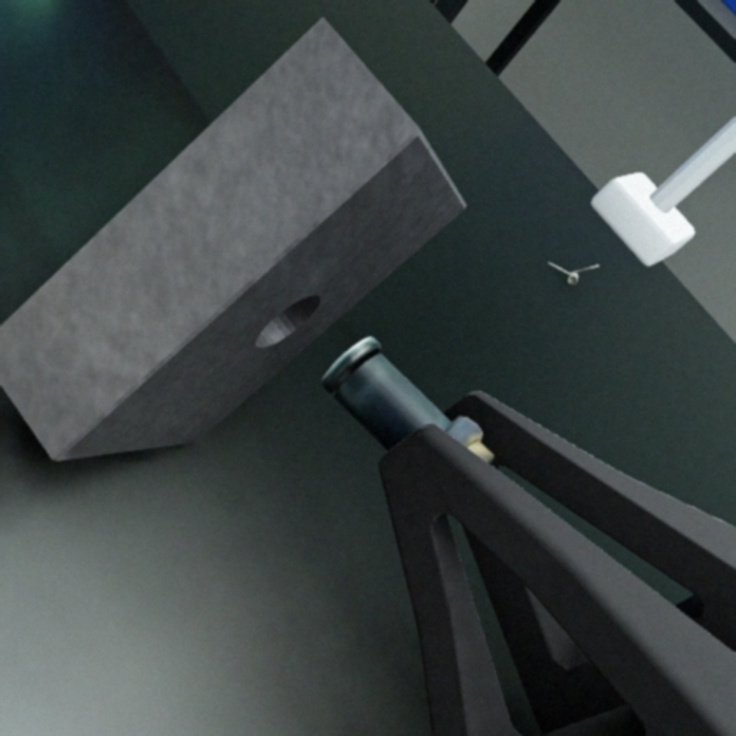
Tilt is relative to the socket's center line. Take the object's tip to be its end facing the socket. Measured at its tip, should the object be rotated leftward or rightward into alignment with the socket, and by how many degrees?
Rightward, 4.6°
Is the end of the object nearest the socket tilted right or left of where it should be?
left
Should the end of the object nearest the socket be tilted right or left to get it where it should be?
right
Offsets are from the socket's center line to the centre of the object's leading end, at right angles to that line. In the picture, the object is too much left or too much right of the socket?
Too much right
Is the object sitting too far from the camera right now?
Yes
